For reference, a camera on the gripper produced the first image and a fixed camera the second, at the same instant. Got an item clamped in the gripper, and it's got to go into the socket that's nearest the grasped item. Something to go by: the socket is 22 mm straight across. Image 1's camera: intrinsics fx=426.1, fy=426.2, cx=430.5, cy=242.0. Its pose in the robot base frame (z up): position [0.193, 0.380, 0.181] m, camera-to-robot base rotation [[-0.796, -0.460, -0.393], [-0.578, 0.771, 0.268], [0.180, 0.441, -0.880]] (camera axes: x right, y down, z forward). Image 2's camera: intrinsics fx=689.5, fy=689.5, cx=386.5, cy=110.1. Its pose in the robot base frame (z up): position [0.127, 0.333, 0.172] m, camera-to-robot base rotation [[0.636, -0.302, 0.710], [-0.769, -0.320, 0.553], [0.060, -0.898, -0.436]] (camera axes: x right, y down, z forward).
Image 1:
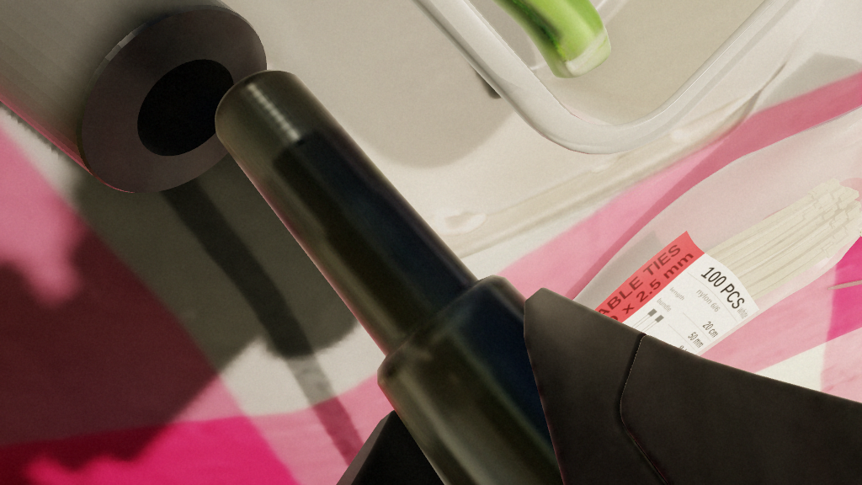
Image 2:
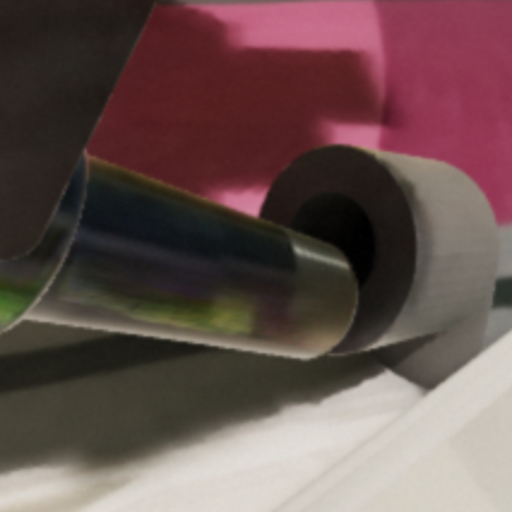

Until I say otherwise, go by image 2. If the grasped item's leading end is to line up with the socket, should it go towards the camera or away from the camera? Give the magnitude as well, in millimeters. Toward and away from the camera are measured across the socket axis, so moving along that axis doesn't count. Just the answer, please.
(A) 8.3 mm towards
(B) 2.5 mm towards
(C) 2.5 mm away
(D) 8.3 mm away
C
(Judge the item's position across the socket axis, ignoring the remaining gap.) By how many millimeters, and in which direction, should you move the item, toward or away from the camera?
2.5 mm away from the camera
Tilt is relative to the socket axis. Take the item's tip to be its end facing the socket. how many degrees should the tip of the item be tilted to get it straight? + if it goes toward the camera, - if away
-2°
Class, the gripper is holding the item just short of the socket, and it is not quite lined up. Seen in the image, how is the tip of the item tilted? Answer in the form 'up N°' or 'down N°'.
down 14°
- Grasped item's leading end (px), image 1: [260, 108]
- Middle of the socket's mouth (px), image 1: [190, 110]
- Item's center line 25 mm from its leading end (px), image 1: [330, 194]
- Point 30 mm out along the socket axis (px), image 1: [307, 201]
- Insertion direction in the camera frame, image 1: [-0.79, -0.61, 0.05]
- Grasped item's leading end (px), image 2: [316, 300]
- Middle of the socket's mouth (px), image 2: [329, 246]
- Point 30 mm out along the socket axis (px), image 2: [218, 250]
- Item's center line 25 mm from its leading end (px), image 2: [215, 273]
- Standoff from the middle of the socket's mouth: 8.2 mm
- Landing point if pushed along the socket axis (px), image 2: [342, 296]
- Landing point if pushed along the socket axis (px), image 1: [230, 85]
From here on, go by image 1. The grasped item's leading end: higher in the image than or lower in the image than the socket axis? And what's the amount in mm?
9.0 mm higher
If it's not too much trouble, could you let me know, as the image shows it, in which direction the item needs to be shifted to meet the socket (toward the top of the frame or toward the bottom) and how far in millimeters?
Toward the bottom of the frame, 9.0 mm
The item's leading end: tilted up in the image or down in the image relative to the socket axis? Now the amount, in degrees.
12° up
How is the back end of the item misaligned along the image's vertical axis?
Tilted down
